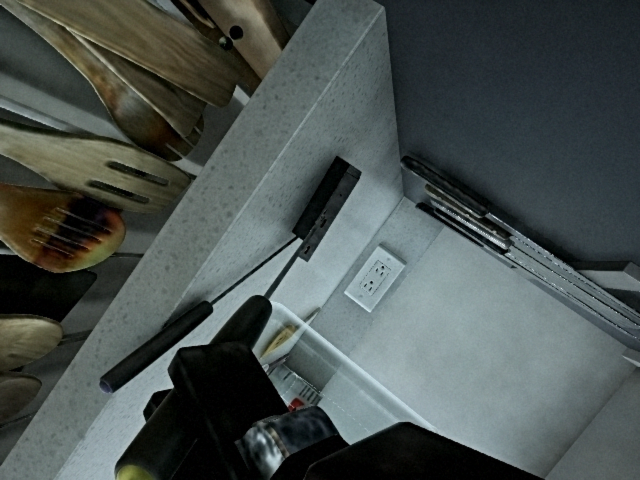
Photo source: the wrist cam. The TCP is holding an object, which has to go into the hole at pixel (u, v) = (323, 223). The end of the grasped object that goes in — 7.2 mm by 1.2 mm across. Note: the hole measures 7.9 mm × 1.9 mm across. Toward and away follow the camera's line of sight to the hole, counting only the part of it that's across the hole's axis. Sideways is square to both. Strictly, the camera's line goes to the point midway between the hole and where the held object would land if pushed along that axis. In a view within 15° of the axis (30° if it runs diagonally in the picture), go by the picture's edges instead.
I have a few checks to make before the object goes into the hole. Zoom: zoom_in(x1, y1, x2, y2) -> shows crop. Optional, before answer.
zoom_in(260, 160, 360, 260)
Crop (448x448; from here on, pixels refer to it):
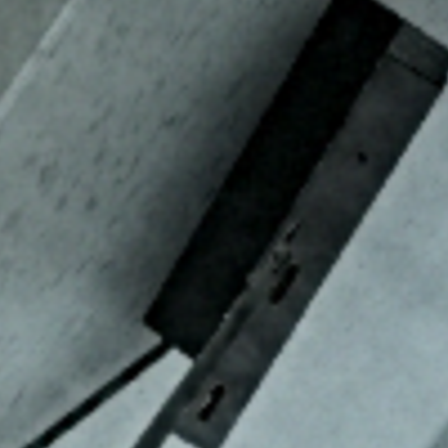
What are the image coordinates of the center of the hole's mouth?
(284, 284)
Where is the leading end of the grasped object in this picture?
(294, 237)
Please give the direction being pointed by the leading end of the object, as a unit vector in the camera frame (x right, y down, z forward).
[0.18, -0.30, 0.94]
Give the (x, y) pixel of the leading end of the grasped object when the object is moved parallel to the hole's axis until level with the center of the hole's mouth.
(300, 227)
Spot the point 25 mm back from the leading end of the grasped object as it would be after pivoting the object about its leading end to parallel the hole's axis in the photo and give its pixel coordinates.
(271, 279)
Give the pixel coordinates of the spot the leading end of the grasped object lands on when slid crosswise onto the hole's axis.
(278, 295)
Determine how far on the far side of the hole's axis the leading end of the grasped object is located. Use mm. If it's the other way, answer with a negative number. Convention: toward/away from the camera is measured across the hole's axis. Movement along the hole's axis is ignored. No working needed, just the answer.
-10
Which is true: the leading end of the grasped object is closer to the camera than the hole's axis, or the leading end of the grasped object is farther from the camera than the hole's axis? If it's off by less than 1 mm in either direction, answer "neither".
closer
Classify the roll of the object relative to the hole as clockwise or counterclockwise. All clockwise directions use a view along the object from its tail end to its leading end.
counterclockwise
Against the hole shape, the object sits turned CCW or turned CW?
CCW
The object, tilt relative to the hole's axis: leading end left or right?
right
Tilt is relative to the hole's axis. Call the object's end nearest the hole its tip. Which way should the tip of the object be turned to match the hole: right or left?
Left
